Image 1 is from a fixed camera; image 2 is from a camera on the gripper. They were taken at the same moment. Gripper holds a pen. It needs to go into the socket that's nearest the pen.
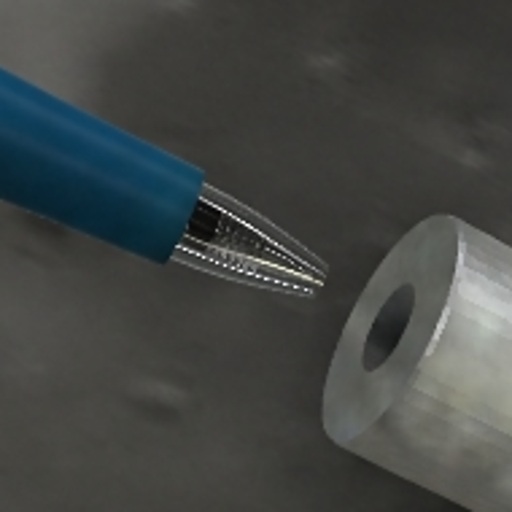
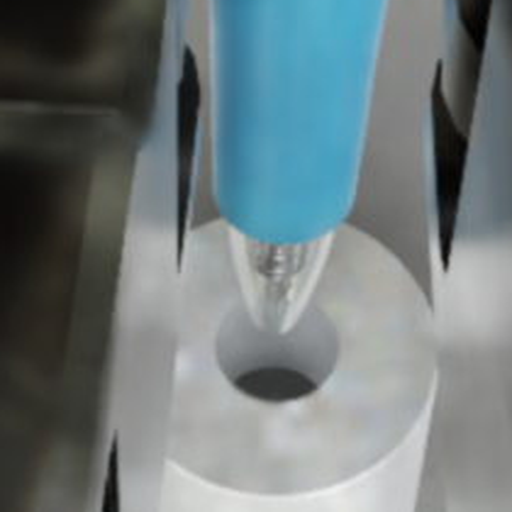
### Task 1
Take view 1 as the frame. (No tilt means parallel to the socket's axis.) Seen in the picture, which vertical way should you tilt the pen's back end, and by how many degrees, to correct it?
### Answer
Up, 3°
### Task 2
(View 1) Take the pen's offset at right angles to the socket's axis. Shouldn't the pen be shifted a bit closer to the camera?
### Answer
No
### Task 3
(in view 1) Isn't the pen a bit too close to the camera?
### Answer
Yes
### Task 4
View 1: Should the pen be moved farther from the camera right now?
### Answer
Yes
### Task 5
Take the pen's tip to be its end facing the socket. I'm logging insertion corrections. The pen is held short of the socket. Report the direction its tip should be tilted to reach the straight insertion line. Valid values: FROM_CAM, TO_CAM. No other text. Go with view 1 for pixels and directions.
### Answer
FROM_CAM
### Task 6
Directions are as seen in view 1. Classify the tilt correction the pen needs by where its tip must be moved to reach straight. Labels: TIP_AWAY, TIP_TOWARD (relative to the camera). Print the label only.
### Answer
TIP_AWAY
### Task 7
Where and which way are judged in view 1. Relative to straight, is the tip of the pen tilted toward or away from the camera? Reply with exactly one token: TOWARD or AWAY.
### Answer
TOWARD
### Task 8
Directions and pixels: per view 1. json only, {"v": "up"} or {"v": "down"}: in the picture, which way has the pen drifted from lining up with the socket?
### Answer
{"v": "up"}
